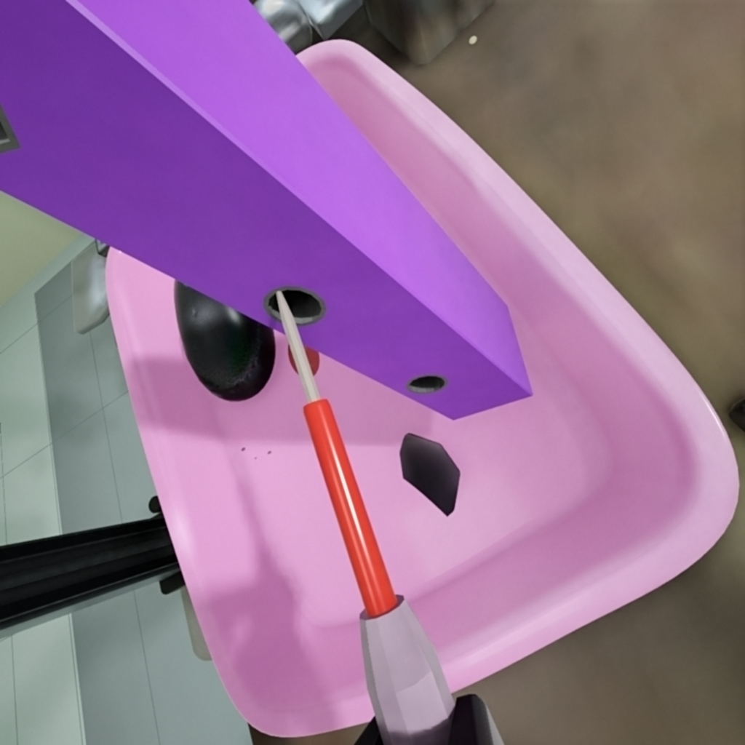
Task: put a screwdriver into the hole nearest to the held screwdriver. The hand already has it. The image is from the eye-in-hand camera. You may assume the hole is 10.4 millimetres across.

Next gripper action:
Swing the screwdriver's back end 21 degrees left and 9 degrees to the near side, pivoting on its leading end. Shift the screwdriver 3.3 mm right and 5.1 mm to the far side. Then push it straight in.
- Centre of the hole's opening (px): (295, 307)
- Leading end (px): (278, 292)
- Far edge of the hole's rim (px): (293, 323)
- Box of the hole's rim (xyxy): [268, 289, 320, 323]
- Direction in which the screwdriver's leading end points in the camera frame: [-0.34, -0.91, 0.25]
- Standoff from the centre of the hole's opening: 1.1 mm
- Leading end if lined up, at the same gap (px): (294, 312)
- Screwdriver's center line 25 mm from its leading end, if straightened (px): (264, 420)
